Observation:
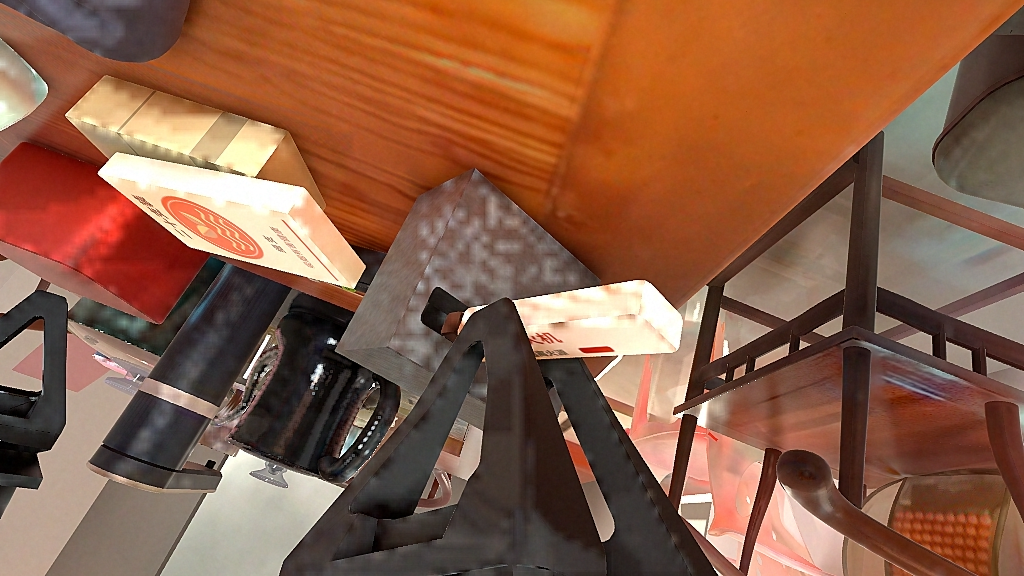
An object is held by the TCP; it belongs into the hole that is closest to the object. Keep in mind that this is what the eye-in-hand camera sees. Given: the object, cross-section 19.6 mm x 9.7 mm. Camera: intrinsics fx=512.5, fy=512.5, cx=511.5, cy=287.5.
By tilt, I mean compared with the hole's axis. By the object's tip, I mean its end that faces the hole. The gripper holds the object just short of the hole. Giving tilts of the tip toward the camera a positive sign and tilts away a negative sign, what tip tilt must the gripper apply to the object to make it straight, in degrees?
-4.7°
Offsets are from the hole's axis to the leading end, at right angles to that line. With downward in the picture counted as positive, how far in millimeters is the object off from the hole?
+5.7 mm
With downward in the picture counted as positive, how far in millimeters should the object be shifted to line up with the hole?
-5.7 mm
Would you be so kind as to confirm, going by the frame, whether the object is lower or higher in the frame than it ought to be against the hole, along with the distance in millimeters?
Lower, 5.7 mm
